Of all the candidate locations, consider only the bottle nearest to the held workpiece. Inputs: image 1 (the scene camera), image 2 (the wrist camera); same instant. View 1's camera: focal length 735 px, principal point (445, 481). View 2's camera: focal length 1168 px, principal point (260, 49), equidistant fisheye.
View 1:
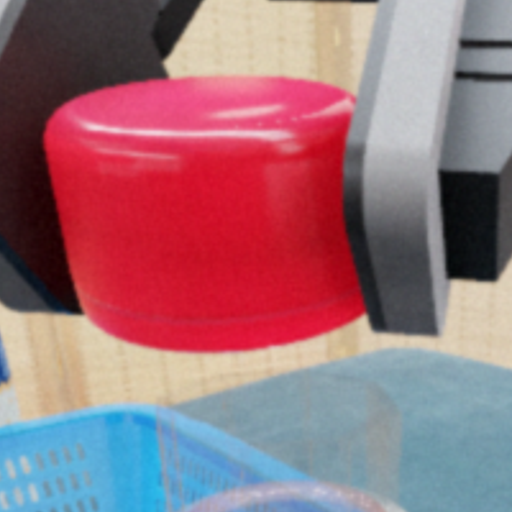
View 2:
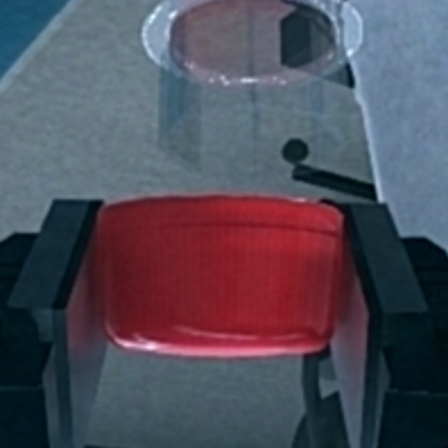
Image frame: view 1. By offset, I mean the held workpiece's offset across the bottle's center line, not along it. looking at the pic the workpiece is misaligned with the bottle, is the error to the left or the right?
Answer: to the left

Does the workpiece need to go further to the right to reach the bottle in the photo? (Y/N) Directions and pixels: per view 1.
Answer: Y

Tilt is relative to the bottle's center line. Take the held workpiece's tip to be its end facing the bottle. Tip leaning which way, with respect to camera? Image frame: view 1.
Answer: Away from the camera.

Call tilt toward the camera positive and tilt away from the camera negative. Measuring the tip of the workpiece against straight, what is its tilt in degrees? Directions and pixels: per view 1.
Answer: -12°

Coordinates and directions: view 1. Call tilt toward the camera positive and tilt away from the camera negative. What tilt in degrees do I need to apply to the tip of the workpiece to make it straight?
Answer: +12°

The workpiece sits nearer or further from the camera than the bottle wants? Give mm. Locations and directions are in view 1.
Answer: Further, 5.5 mm.

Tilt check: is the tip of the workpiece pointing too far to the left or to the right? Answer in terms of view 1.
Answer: right
